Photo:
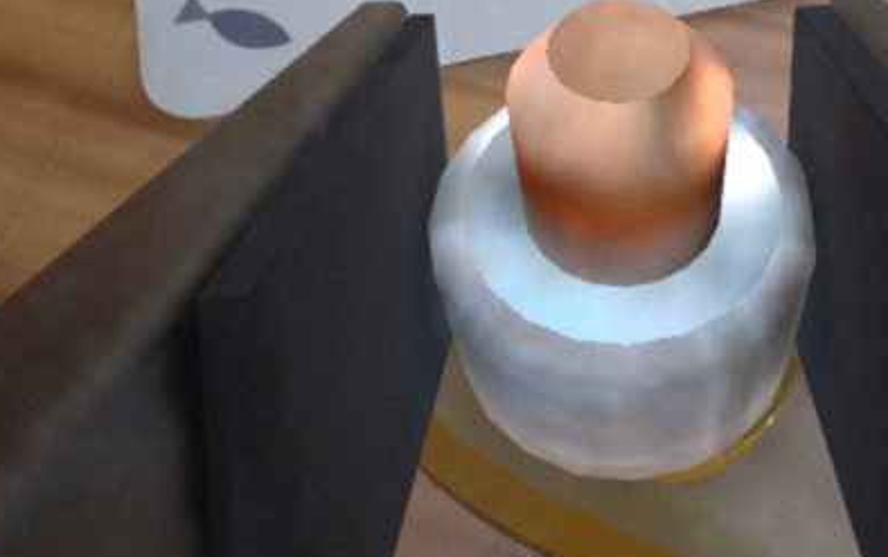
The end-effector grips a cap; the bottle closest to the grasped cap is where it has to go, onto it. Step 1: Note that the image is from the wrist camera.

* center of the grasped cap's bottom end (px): (625, 320)
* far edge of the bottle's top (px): (676, 209)
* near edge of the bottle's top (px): (669, 462)
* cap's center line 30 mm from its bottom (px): (619, 110)
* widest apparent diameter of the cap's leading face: 331 px
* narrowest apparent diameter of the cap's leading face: 290 px
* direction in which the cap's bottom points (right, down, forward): [0.02, 0.56, 0.83]
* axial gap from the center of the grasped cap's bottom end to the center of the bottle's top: 4 mm
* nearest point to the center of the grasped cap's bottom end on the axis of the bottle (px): (674, 319)
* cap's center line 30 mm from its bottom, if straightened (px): (620, 193)
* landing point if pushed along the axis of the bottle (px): (625, 331)

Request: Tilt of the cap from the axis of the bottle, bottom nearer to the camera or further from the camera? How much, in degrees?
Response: nearer, 13°

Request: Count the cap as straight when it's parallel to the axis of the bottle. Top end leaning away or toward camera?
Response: away
